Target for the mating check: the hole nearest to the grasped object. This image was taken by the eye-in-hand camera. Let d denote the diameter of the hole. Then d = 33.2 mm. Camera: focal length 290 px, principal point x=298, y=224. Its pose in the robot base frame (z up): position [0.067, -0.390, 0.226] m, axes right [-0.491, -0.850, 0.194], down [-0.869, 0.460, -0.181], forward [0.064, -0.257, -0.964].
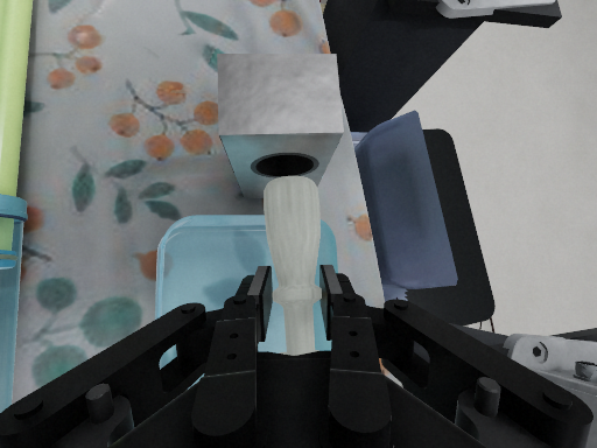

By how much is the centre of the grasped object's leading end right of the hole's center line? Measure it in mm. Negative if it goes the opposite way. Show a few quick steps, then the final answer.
Leading end at x=290, y=184, hole at x=284, y=166
Gap along the axis ≈ 10.7 mm
Pushed straight in, it lands at x=289, y=166
Its miss has a component of 4.4 px right
Scale that way ≈ 1.74 px/mm
Offset = 4.4 / 1.74 = 2.5 mm
Answer: 2.5
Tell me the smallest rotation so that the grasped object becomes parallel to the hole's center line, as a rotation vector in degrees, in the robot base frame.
[-2, -3, 1]
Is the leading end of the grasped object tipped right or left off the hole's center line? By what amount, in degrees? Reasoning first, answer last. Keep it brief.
Leading end at x=290, y=184
50 mm back along its center line: x=295, y=273
If it were straight, that would be at x=295, y=273
The difference has a component of 0.0 px right
At about 1.87 px/mm, that's 0.0 / 1.87 = 0.0 mm
Its tail end leans asin(0.0 / 50) = 0° that way
Answer: 0°
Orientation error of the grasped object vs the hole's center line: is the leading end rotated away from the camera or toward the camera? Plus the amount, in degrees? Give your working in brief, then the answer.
If it were straight, the grasped object would be seen about 72° from end-on
It's seen about 69° from end-on
Its tail end leans 72 - 69 = 3° toward the camera, so its leading end points away from the camera
Answer: 3° away
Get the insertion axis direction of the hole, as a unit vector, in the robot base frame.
[0.90, -0.44, 0.00]
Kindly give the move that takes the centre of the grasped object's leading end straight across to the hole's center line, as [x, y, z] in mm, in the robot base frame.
[1.1, 2.2, -0.3]
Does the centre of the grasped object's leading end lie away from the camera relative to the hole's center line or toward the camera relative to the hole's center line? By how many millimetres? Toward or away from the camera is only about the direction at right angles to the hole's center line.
0.1 mm away
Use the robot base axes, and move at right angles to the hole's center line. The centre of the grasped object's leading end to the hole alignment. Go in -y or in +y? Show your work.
Move right ≈ -2.5 mm, along [-0.43, -0.88, 0.18]
Move away from the camera ≈ -0.1 mm, along [-0.08, -0.16, -0.98]
y: -2.5 × -0.88 + -0.1 × -0.16 = 2.2 mm
Answer: +y
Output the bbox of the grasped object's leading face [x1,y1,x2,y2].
[265, 174, 314, 192]
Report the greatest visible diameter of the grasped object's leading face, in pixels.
49
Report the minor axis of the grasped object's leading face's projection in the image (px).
18
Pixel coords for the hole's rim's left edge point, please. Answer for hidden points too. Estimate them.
x=255, y=168
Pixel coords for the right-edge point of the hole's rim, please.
x=313, y=165
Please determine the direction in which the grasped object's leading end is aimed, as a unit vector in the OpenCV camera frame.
[-0.07, -0.97, 0.23]
